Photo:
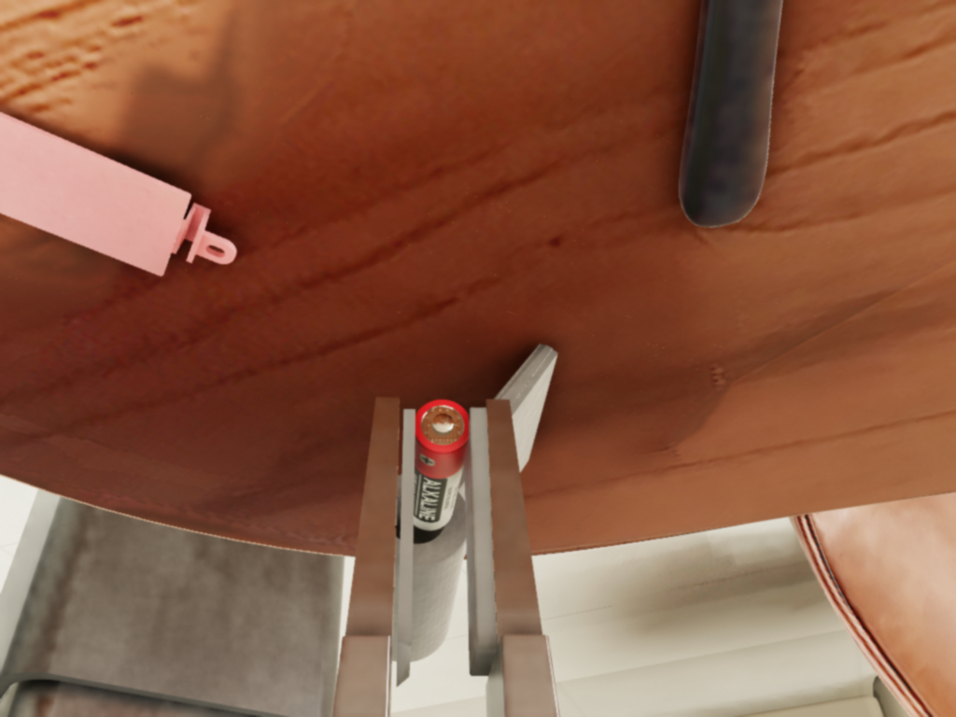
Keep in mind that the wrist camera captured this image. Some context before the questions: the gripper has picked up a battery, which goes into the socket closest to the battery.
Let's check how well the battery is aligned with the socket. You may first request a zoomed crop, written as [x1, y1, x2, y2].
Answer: [310, 360, 530, 580]
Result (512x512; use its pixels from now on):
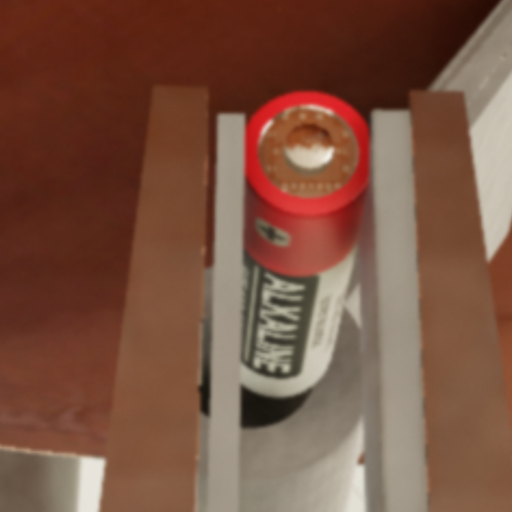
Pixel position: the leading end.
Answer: (277, 346)
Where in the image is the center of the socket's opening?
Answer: (247, 367)
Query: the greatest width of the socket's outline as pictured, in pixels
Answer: 137 px
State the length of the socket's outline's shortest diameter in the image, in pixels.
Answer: 119 px
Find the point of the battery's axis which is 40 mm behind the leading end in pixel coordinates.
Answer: (305, 169)
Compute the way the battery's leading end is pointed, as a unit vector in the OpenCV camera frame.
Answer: [-0.10, 0.49, 0.87]
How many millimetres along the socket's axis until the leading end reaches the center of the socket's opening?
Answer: 4.0 mm
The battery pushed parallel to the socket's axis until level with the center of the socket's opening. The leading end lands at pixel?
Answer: (274, 368)
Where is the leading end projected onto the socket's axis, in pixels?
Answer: (250, 344)
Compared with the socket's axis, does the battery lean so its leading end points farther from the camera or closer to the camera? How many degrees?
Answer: farther, 12.6°
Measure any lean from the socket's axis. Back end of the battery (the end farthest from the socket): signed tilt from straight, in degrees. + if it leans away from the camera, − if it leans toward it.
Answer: -12.6°
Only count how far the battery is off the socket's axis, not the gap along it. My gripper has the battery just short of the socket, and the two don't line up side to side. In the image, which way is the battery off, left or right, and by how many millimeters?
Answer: Right, 2.6 mm
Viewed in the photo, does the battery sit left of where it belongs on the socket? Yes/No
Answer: No
